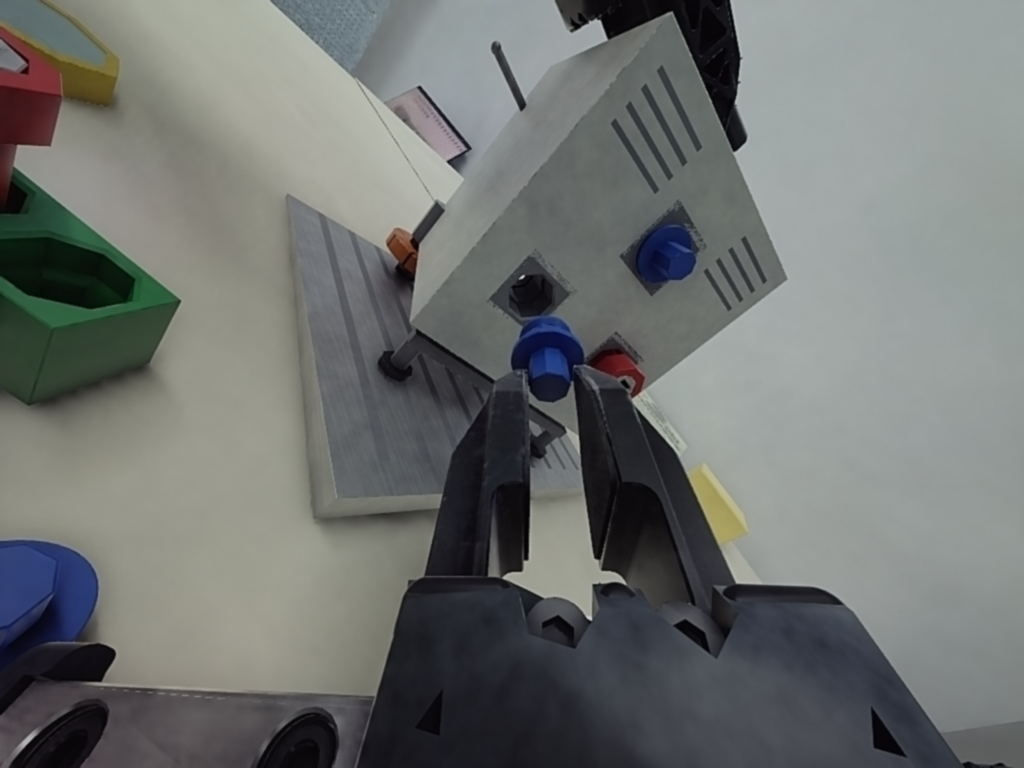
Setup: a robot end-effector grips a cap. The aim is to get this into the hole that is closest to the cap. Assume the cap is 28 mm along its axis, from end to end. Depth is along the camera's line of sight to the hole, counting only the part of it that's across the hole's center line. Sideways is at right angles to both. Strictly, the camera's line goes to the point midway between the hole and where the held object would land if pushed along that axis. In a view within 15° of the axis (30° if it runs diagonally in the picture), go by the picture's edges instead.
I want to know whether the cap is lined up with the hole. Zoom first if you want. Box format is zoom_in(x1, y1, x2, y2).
zoom_in(450, 240, 620, 410)
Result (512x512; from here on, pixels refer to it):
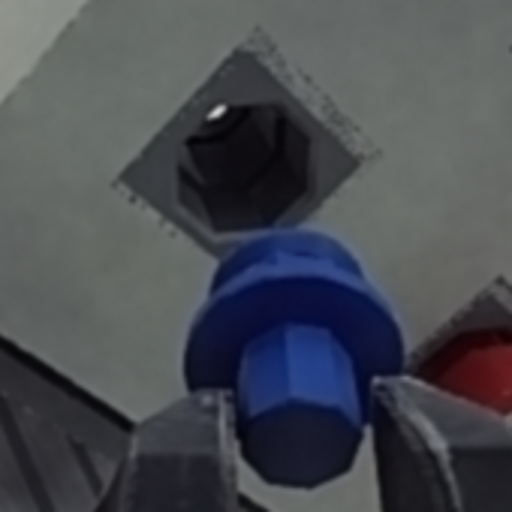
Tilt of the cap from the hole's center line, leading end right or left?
Right
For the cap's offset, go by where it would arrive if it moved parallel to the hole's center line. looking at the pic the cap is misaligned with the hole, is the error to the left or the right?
to the left
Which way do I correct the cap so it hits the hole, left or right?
right
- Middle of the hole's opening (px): [246, 172]
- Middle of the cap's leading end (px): [285, 289]
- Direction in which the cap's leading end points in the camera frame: [0.02, -0.64, 0.77]
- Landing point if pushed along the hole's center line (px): [229, 175]
